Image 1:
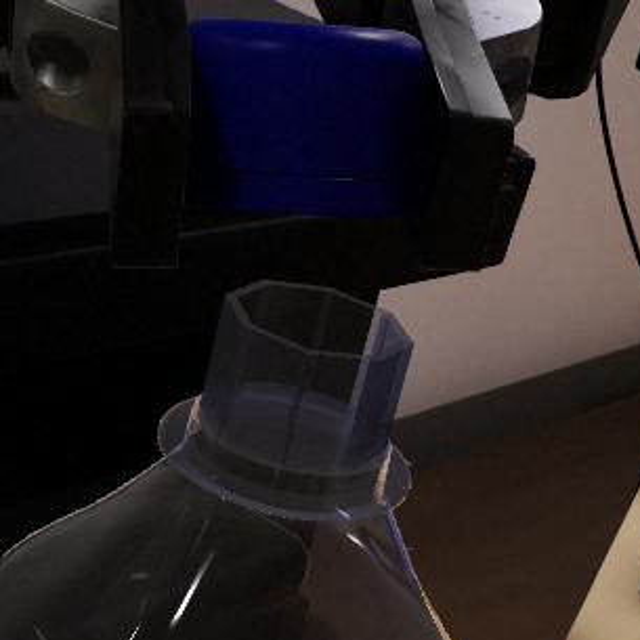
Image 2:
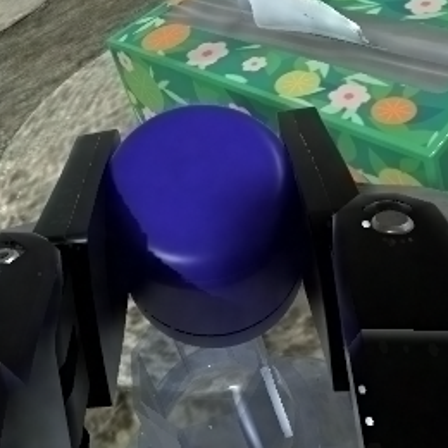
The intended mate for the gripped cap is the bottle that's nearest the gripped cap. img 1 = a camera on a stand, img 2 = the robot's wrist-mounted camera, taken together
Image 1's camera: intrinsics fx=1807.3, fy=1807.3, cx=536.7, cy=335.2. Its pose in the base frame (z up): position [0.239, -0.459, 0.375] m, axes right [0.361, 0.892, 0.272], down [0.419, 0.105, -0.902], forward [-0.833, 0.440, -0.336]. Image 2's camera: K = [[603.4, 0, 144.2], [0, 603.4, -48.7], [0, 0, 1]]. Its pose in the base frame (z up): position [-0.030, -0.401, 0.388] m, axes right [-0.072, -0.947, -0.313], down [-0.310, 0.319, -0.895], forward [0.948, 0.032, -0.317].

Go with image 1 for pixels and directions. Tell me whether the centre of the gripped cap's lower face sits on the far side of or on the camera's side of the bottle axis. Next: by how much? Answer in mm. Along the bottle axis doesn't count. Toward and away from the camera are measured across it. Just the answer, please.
Camera's side, 7.3 mm

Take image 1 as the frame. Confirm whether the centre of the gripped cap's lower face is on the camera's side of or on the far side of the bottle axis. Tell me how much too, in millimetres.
Camera's side, 7.3 mm

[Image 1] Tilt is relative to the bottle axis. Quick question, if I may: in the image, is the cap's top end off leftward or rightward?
It is off 11° leftward.

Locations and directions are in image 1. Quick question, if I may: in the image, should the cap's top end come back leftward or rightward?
It should come back 11° rightward.

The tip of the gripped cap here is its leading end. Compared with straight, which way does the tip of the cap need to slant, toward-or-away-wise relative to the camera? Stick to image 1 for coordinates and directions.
Away from the camera

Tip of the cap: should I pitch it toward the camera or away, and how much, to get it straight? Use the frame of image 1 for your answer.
Away, 12°
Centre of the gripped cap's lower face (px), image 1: (295, 203)
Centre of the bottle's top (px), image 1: (320, 318)
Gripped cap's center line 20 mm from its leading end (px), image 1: (303, 29)
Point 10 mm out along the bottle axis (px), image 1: (339, 244)
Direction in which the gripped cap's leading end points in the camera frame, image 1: [-0.07, 0.99, 0.15]
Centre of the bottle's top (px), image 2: (195, 359)
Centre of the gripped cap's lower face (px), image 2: (211, 249)
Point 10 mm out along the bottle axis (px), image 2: (177, 316)
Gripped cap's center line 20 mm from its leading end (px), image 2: (195, 174)
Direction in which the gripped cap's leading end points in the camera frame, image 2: [0.18, 0.81, 0.56]
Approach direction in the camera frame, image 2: [0.31, 0.90, 0.32]
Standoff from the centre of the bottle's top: 16.0 mm
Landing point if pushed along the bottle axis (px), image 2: (237, 318)
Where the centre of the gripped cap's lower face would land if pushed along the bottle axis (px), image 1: (264, 327)

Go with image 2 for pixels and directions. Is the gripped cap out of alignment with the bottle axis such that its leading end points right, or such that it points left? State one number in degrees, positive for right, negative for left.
-4

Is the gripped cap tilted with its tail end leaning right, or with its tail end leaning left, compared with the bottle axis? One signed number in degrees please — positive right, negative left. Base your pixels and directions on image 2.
4
